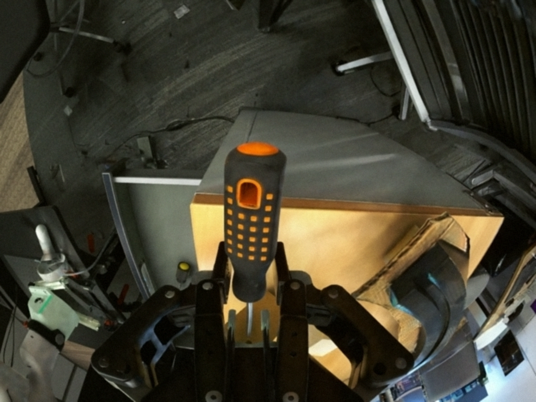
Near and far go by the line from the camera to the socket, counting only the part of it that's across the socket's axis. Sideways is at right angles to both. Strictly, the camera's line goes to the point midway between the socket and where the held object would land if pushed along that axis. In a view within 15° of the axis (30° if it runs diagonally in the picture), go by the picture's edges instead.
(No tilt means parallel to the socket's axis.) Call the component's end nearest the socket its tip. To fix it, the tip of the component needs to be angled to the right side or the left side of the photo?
It needs to be angled to the left side.

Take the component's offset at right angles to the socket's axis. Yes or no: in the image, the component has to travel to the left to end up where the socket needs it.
No

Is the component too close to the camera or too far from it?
Too far

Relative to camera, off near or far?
Far

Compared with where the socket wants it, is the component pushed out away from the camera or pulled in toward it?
Pushed out

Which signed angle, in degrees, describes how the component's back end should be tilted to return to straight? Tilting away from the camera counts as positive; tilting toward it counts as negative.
+12°
